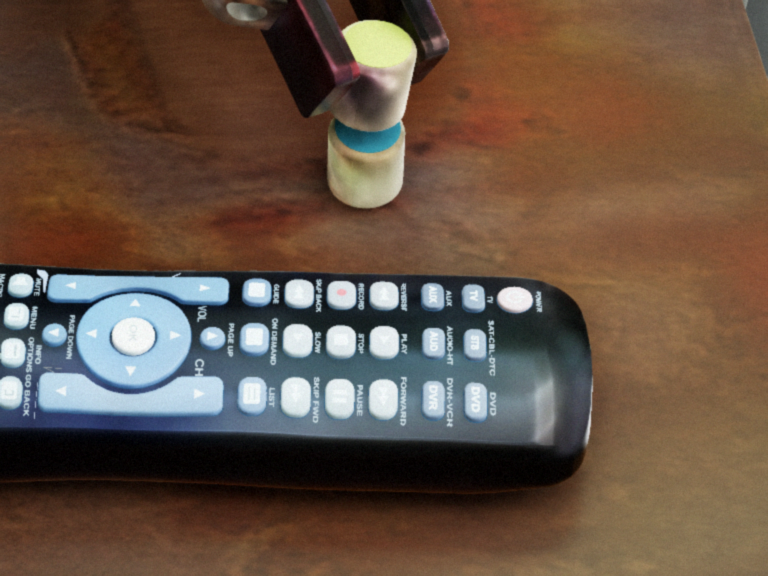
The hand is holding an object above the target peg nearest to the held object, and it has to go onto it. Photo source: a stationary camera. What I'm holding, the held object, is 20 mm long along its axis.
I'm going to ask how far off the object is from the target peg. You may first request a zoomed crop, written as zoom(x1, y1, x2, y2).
zoom(270, 0, 460, 190)
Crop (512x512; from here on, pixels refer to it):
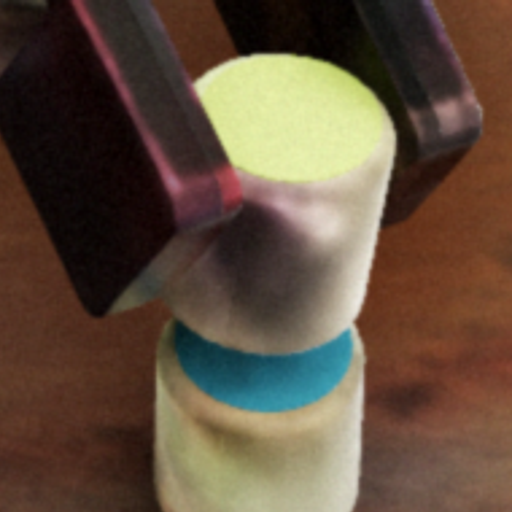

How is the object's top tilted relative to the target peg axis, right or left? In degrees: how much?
Right, 7°

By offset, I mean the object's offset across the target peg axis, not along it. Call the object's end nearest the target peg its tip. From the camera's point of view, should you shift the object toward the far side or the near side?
The near side

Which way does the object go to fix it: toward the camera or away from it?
Toward the camera, 1.6 mm.

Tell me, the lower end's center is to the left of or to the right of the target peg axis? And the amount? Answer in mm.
Left, 0.5 mm

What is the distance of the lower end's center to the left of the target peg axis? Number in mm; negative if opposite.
0.5

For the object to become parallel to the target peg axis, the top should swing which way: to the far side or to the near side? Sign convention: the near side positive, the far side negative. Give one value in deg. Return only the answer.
7

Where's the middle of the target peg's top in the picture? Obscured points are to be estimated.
(260, 349)

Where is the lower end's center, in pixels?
(257, 286)

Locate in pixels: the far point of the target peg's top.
(263, 271)

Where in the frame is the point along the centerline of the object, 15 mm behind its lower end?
(282, 157)

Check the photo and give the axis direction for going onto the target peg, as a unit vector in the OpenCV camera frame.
[-0.03, 0.61, 0.79]

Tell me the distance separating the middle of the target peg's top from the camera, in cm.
70.6 cm

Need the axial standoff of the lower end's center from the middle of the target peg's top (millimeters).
6.6 mm

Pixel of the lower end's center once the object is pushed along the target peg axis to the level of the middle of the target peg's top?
(255, 335)

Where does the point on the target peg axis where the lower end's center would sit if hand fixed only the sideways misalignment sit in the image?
(262, 300)
